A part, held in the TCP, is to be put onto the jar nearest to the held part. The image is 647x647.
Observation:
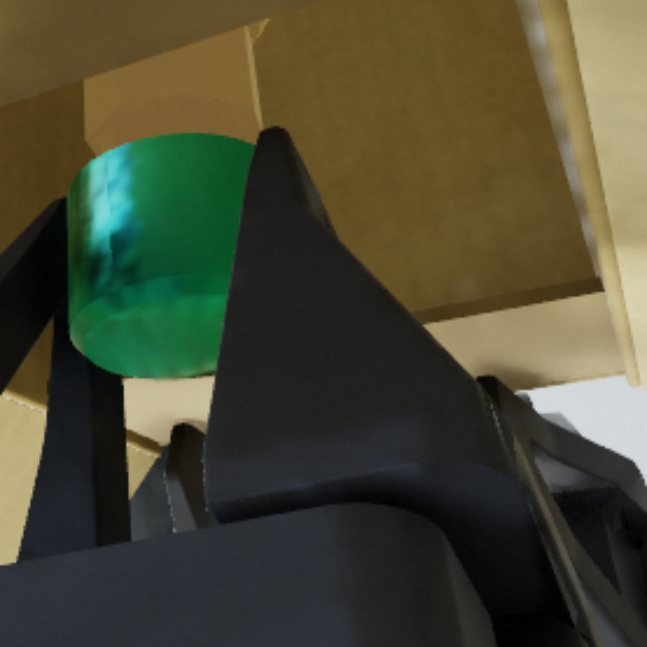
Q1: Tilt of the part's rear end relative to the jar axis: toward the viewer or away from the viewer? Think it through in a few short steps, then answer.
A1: If it were straight, the part would be seen about 63° from end-on
It's seen about 58° from end-on
Its rear end leans 63 - 58 = 5° toward the viewer, so its leading end points away from the viewer
=> Toward

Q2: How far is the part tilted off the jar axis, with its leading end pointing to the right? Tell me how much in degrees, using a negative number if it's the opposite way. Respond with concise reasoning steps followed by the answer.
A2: Leading end at (175, 195)
20 mm back along its center line: (190, 320)
If it were straight, that would be at (185, 325)
The difference has a component of 5.1 px to the right
At about 7.38 px/mm, that's 5.1 / 7.38 = 0.7 mm
Its rear end leans asin(0.7 / 20) = 2° that way, so its leading end points to the left
=> -2

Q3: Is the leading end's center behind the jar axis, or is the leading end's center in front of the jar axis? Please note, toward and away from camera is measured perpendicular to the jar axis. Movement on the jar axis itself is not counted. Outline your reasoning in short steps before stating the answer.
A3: Leading end at (175, 195), jar at (175, 141)
Gap along the axis ≈ 7.6 mm
Pushed straight on, it lands at (172, 150)
Its miss has a component of 8.2 px away from the viewer
Scale that way ≈ 3.31 px/mm
Offset = 8.2 / 3.31 = 2.5 mm
=> Behind
